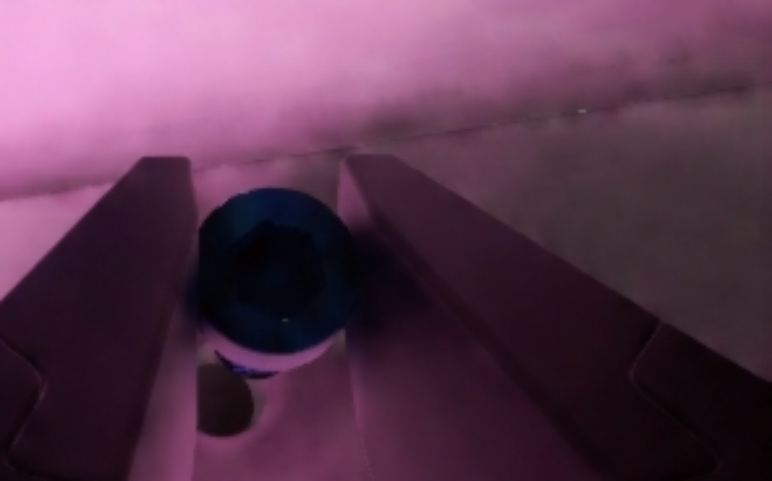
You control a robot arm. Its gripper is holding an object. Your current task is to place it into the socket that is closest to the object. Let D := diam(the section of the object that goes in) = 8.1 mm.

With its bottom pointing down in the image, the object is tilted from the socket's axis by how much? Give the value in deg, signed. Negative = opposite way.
1
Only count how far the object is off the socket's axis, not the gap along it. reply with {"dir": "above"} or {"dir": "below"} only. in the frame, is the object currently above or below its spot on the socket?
{"dir": "above"}
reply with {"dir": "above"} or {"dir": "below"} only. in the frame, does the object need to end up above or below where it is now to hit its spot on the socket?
{"dir": "below"}
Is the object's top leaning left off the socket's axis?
Yes
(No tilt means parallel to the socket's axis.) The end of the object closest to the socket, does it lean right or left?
It leans right.
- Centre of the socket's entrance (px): (221, 389)
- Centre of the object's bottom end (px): (254, 335)
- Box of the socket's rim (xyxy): [176, 344, 266, 435]
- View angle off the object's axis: 11 degrees
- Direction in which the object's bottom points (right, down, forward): [0.05, 0.34, 0.94]
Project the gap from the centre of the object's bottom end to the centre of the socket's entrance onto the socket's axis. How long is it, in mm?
Unclear from nearly end-on: about 3 to 18 mm. A look from the side would settle it.
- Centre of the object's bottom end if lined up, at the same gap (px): (228, 377)
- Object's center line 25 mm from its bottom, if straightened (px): (284, 281)
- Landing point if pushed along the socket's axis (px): (245, 350)
